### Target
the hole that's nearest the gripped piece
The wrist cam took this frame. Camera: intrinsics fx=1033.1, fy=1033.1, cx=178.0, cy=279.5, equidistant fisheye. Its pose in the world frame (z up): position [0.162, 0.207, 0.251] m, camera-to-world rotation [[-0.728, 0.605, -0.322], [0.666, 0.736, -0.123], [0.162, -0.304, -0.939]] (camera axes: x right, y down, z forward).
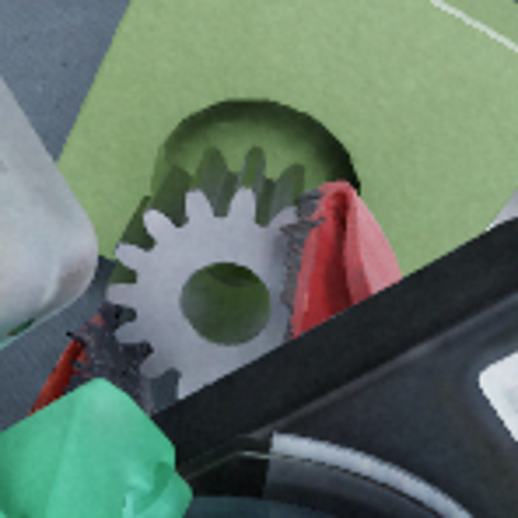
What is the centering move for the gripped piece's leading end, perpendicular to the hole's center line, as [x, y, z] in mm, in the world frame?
[-1.4, -0.9, 2.5]
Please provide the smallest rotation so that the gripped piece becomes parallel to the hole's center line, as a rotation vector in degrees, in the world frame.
[-6, 10, 1]
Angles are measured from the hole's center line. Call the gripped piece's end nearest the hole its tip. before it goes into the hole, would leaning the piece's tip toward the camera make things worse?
no
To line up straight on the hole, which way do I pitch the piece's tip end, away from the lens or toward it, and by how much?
Toward the lens, 11.9°
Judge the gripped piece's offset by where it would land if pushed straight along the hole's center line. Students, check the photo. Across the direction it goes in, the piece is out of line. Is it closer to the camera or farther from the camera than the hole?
Farther
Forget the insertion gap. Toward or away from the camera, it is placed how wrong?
Too far away from the camera
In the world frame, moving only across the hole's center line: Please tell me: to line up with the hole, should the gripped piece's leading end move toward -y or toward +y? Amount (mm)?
-y, 0.9 mm
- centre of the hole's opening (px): (254, 194)
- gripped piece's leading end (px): (239, 250)
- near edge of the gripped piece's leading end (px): (264, 148)
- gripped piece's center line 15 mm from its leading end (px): (231, 280)
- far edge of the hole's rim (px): (233, 278)
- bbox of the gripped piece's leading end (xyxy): [132, 146, 348, 348]
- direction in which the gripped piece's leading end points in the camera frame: [0.15, -0.39, 0.91]
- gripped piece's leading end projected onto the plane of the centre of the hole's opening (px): (250, 206)
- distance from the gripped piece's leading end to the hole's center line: 3.0 mm
